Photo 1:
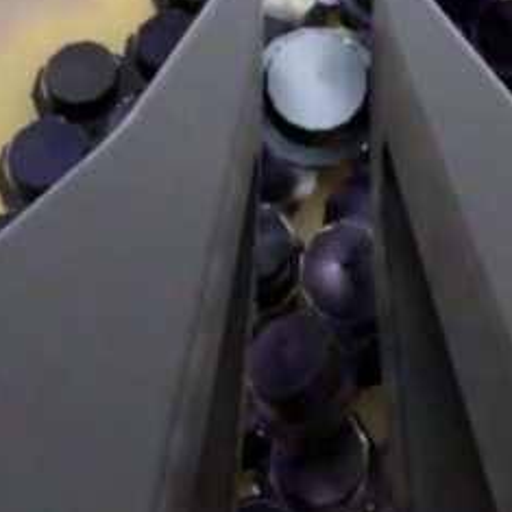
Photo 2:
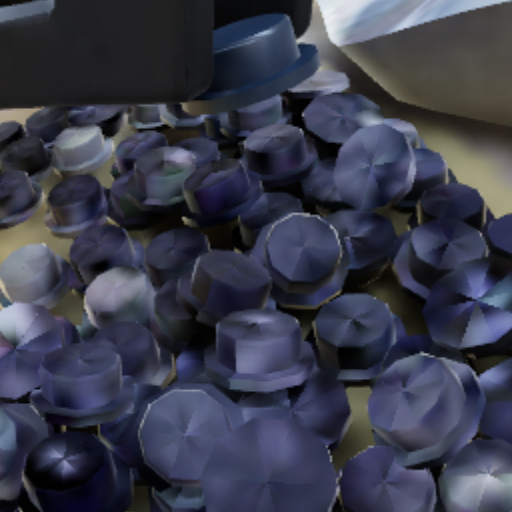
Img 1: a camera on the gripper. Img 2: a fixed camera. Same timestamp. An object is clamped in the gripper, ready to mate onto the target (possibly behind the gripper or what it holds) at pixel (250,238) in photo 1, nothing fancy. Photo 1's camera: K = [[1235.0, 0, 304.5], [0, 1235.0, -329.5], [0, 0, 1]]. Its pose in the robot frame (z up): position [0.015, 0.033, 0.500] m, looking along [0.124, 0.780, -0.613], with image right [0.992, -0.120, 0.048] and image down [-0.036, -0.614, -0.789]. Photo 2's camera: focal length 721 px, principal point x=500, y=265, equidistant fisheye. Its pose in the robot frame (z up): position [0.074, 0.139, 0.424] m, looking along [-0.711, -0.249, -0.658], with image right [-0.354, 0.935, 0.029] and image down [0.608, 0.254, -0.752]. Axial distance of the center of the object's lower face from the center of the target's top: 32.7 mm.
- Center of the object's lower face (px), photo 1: x=314, y=99
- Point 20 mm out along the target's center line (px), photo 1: x=254, y=140
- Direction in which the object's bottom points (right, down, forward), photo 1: [-0.03, 0.63, 0.77]
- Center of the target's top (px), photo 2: x=352, y=318
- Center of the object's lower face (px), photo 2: x=251, y=83
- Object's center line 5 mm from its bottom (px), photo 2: x=235, y=31
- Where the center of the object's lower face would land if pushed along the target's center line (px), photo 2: x=302, y=337
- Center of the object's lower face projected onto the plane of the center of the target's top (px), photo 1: x=299, y=269
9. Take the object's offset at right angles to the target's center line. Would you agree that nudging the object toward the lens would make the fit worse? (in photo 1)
Yes
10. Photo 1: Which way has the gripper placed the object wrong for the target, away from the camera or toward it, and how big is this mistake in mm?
Toward the camera, 3.1 mm.
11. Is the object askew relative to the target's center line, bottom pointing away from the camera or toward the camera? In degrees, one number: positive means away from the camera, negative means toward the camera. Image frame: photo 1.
+12.7
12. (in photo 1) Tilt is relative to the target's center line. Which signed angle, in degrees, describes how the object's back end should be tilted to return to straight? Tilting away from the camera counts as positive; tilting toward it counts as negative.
+12.7°
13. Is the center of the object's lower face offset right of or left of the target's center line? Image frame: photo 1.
Right
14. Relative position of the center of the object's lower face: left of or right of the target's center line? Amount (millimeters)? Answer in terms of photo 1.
Right, 5.7 mm
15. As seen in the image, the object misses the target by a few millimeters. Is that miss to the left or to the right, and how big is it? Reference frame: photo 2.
To the left, 6.3 mm
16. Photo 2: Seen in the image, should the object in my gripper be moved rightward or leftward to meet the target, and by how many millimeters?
Rightward, 6.3 mm
